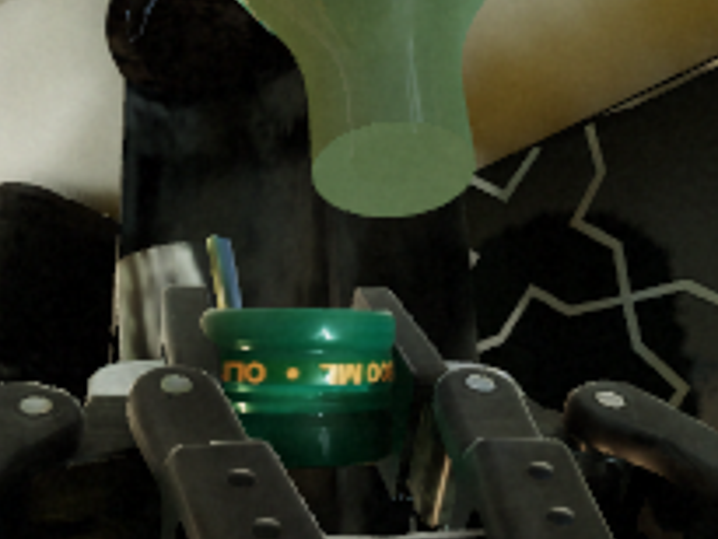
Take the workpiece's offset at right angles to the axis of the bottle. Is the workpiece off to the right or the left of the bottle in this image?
The left
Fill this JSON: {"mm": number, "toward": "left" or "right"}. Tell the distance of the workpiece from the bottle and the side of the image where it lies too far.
{"mm": 16, "toward": "left"}
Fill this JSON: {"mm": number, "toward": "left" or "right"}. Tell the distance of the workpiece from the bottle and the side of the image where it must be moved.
{"mm": 16, "toward": "right"}
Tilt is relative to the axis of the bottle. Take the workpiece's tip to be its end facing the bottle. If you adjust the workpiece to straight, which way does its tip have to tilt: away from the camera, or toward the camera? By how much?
Away from the camera, 26.2 degrees
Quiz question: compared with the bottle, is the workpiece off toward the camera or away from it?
Away from it
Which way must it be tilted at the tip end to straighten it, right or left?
left
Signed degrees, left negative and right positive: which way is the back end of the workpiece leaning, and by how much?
-2.9°
